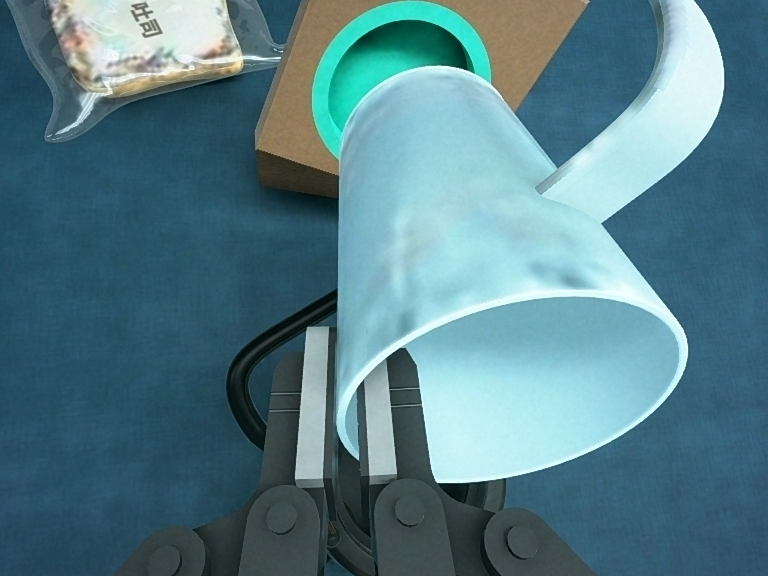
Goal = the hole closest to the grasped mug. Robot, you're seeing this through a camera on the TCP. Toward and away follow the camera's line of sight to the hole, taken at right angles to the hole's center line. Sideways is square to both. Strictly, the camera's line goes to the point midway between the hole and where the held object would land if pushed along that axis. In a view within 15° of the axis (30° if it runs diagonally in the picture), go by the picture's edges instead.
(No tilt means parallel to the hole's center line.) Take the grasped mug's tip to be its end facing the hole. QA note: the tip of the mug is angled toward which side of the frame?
Right
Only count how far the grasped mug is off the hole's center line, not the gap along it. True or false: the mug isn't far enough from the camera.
True
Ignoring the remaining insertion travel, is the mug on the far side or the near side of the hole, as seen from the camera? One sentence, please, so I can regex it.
It is on the near side.
